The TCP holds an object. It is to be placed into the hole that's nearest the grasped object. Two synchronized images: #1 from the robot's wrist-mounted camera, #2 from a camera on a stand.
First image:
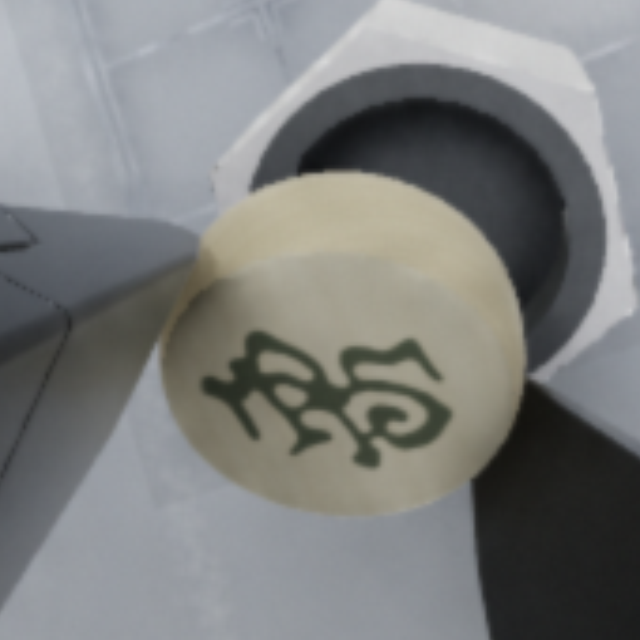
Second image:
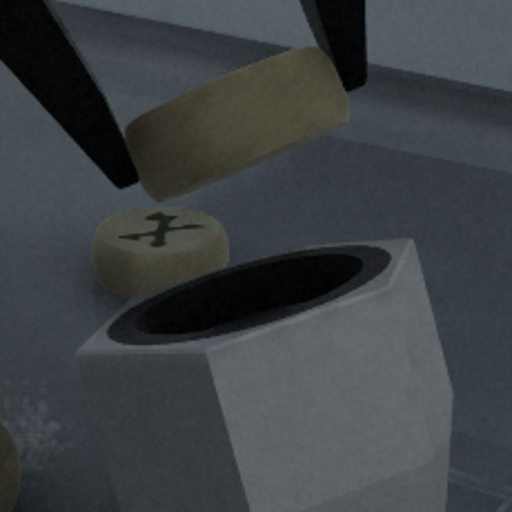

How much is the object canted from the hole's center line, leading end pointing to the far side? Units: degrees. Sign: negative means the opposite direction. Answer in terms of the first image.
-12
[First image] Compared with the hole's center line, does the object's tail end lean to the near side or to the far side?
far side
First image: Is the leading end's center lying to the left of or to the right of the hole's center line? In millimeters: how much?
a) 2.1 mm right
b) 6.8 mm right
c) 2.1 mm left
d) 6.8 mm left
d
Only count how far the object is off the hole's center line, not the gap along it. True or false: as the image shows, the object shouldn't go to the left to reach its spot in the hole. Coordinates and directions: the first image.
True
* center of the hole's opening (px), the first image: (421, 240)
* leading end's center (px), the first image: (349, 304)
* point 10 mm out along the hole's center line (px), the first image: (417, 273)
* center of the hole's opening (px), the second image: (249, 292)
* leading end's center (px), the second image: (253, 162)
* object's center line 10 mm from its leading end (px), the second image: (229, 105)
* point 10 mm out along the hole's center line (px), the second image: (233, 233)
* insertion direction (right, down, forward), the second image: [0.25, 0.96, 0.15]
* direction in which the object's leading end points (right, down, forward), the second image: [0.40, 0.92, -0.02]
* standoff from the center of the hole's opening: 19.8 mm
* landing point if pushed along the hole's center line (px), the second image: (285, 278)
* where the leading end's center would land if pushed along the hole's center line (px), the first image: (369, 233)
